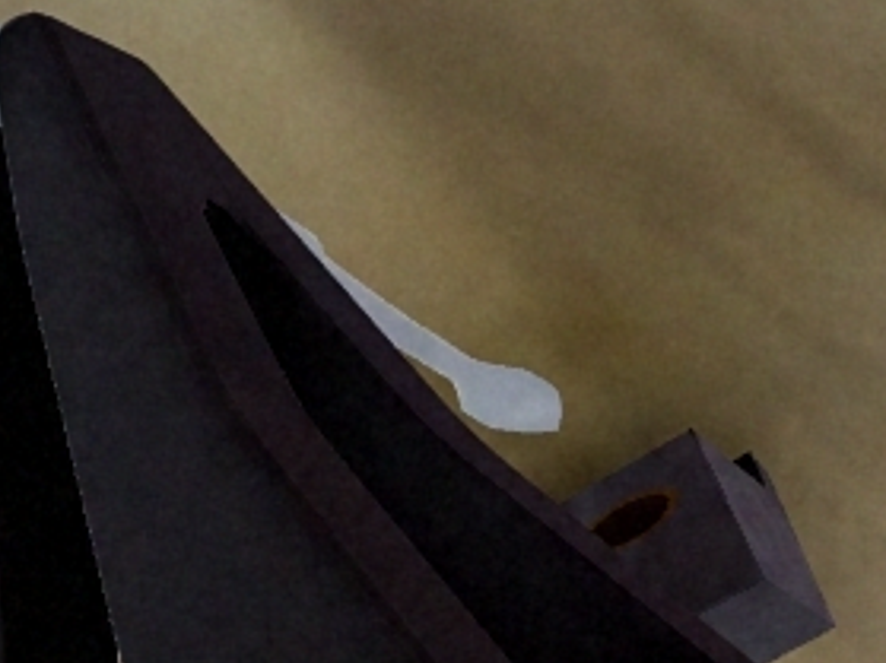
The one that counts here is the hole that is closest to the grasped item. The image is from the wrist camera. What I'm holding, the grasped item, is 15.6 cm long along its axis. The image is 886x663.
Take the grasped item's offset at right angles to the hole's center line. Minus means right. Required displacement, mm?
-4.0 mm
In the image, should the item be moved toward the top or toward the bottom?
Bottom
